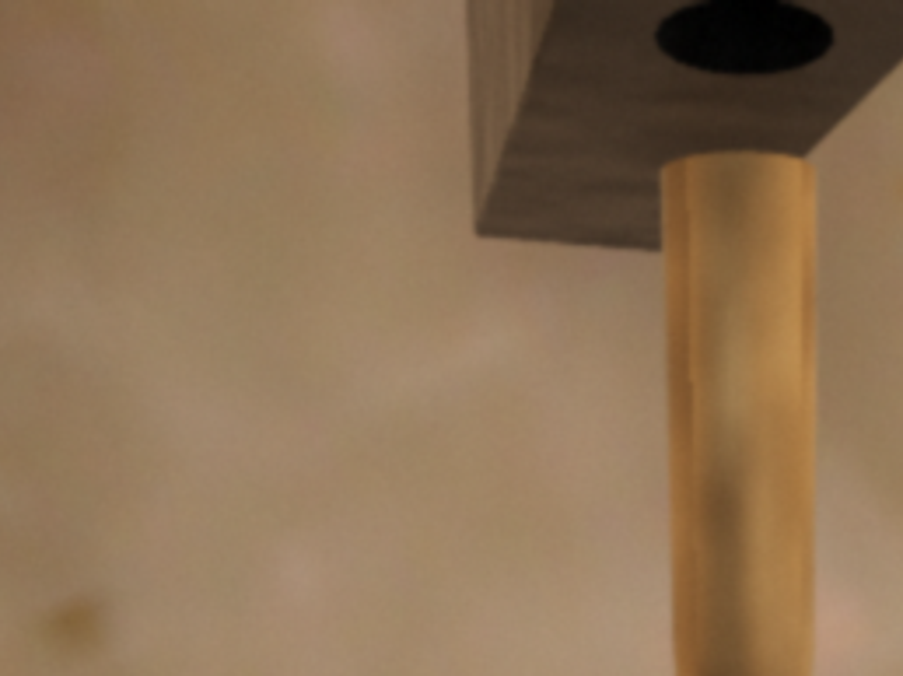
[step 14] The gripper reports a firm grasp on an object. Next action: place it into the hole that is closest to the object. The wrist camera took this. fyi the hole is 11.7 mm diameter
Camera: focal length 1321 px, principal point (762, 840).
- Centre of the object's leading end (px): (738, 171)
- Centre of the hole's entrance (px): (744, 39)
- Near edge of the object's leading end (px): (738, 151)
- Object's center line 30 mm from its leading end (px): (744, 611)
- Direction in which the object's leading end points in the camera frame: [-0.01, -0.97, -0.25]
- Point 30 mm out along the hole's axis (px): (745, 506)
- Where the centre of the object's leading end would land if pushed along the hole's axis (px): (738, 56)
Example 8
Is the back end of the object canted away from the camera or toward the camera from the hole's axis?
Away
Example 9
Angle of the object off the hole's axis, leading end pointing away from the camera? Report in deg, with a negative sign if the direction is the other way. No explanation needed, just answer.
-5
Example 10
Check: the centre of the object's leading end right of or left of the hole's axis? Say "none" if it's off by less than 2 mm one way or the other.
none
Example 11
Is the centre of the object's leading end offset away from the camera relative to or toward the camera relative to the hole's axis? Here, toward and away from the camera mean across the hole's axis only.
Away
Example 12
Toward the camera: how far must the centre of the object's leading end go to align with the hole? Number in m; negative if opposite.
0.0028
